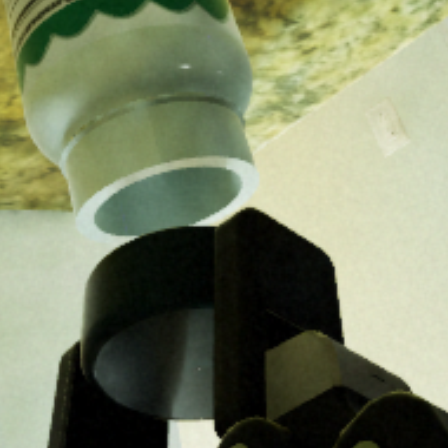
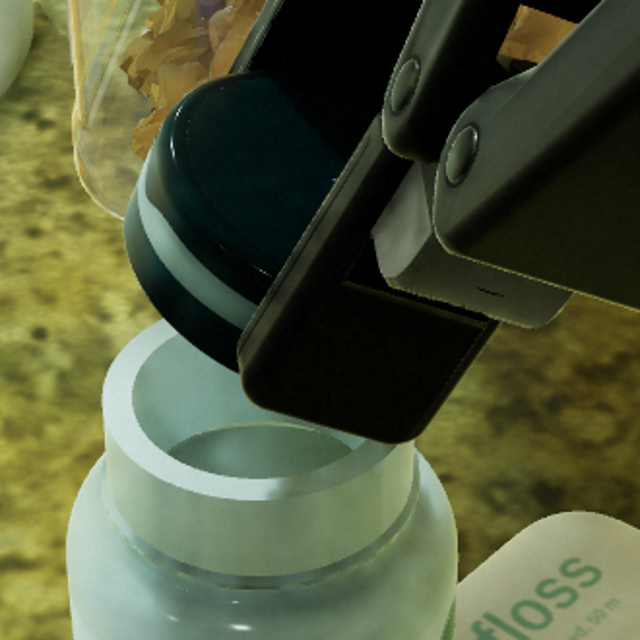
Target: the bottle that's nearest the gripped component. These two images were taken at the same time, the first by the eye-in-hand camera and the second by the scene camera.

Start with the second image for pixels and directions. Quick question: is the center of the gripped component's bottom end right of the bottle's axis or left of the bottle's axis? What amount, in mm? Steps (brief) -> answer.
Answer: Leading end at (289,273), bottle at (258,391)
Gap along the axis ≈ 20.5 mm
Pushed straight on, it lands at (289,407)
Its miss has a component of 30.9 px right
Scale that way ≈ 8.24 px/mm
Offset = 30.9 / 8.24 = 3.7 mm
=> Right, 3.7 mm

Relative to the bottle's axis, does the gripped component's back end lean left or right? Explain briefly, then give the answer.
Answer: Leading end at (289,273)
10 mm back along its center line: (321,210)
If it were straight, that would be at (289,203)
The difference has a component of 32.1 px right
At about 8.93 px/mm, that's 32.1 / 8.93 = 3.6 mm
Its back end leans asin(3.6 / 10) = 21° that way, so its leading end points left
=> Right

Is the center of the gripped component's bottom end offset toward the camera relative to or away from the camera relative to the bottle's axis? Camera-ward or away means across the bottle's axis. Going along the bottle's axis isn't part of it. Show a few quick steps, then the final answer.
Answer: The second image: leading end at (289,273), bottle at (258,391)
The first image: leading end at (194,295), bottle at (169,204)
Let g be the gap along the axis, d the offset away from the second image's camera, and s the offset to the right in the second image
s ≈ 3.7 mm
In the second image it looks 13.5 mm out along the axis: 0.75 g + 0.66 d - 0.01 s = 13.5
In the first image it looks 0.0 mm across the axis (right is positive): -0.79 d - 0.61 s = 0.0
Solving: g = 20.6 mm, d = -2.9 mm
=> Toward

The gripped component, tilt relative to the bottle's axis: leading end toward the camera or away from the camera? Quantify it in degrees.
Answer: Away, 3°

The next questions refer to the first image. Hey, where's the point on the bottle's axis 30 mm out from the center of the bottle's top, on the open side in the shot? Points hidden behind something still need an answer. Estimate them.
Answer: (210,352)

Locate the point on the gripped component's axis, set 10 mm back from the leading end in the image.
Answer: (197,344)

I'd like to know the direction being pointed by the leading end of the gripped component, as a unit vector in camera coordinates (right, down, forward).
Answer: [-0.04, -0.64, 0.77]

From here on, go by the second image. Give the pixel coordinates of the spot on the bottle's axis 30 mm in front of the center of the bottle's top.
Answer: (255,192)

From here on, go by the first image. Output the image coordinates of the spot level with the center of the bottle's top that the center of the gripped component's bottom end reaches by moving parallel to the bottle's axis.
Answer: (167,195)
